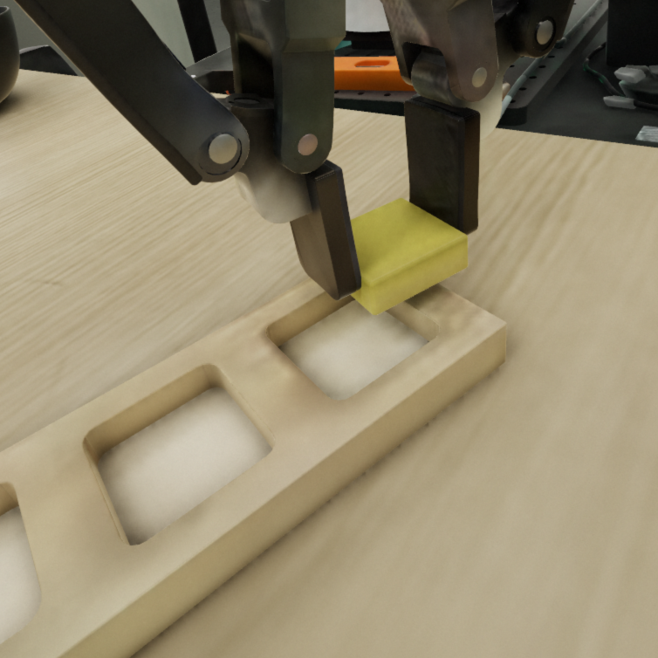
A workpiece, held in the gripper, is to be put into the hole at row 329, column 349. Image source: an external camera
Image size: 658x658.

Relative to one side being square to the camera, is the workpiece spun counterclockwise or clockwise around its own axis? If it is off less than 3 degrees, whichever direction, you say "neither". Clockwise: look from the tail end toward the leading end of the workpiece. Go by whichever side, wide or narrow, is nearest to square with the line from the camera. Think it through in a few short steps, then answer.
Across its leading end, its midline runs from (343, 290) to (434, 245)
Square to the camera, that would run from (335, 273) to (447, 261)
So it's rolled about 32° counterclockwise
=> counterclockwise
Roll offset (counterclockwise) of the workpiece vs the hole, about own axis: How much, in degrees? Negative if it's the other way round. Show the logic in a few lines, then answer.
Across its leading end, its midline runs from (343, 290) to (434, 245)
Matched to the hole, that would run from (347, 293) to (431, 243)
So it's rolled about 6° clockwise
=> -6
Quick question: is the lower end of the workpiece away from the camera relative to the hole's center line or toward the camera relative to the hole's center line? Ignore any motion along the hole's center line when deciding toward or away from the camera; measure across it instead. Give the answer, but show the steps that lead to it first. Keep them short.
Leading end at (390, 267), hole at (349, 329)
Gap along the axis ≈ 5.8 mm
Pushed straight in, it lands at (392, 283)
Its miss has a component of 39.7 px away from the camera
Scale that way ≈ 2.34 px/mm
Offset = 39.7 / 2.34 = 17.0 mm
=> away
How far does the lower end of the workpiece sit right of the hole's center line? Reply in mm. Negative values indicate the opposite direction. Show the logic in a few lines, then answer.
Leading end at (390, 267), hole at (349, 329)
Gap along the axis ≈ 5.8 mm
Pushed straight in, it lands at (392, 283)
Its miss has a component of 48.8 px right
Scale that way ≈ 3.62 px/mm
Offset = 48.8 / 3.62 = 13.5 mm
=> 13.5
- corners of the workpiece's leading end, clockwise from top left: (317, 266), (404, 226), (470, 268), (374, 318)
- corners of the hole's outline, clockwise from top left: (258, 329), (358, 271), (447, 328), (337, 405)
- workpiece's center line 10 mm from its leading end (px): (387, 238)
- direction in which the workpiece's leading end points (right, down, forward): [0.15, 0.82, 0.55]
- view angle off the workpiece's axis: 54 degrees
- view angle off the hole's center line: 48 degrees
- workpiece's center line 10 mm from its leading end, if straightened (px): (387, 238)
